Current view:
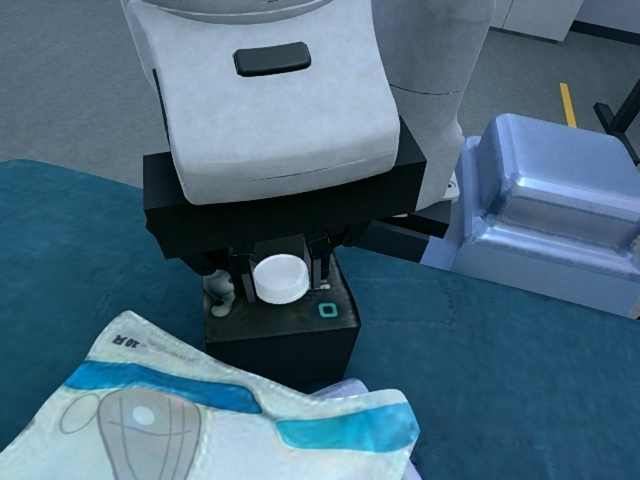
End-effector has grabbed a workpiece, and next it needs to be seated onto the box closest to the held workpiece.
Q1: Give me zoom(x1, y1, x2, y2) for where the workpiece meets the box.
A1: zoom(200, 130, 550, 480)
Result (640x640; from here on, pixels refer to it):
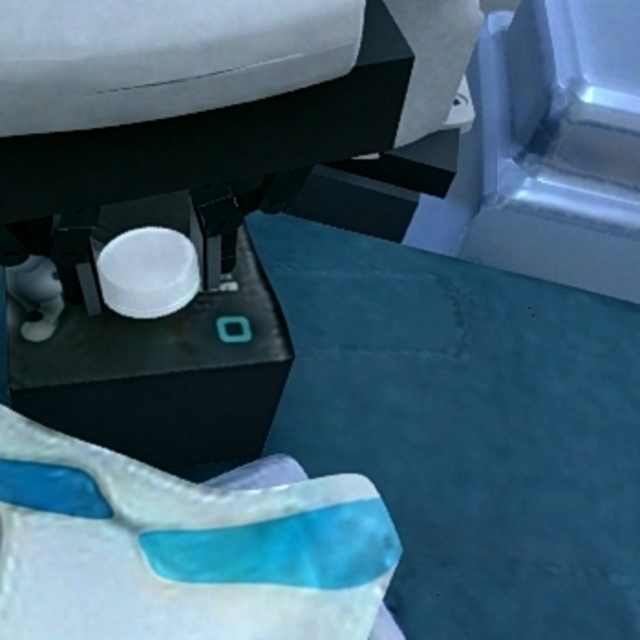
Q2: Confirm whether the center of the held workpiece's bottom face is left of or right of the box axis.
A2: Right
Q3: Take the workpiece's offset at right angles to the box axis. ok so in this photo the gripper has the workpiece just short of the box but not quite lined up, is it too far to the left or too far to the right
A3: too far to the right
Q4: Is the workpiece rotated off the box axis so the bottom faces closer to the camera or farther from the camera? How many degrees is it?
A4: Closer, 7 degrees
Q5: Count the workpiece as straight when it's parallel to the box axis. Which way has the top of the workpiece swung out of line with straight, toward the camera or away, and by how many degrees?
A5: Away from the camera, 7°
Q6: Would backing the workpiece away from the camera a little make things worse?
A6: No
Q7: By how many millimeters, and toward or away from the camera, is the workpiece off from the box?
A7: 13.6 mm toward the camera.
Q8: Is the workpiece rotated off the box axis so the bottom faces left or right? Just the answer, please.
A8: Right
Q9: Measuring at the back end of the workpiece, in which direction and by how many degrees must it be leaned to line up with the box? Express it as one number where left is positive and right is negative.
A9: -12°
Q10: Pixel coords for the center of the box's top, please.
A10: [140, 270]
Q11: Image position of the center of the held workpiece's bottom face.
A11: [150, 282]
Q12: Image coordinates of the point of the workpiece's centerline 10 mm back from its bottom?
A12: [147, 263]
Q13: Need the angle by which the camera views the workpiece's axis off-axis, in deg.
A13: 48 degrees
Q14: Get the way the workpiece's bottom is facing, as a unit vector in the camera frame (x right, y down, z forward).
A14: [0.06, 0.79, 0.61]
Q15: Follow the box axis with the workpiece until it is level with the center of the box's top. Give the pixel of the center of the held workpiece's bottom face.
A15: [148, 298]
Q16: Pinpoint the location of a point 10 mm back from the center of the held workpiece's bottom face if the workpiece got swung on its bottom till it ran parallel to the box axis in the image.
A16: [152, 265]
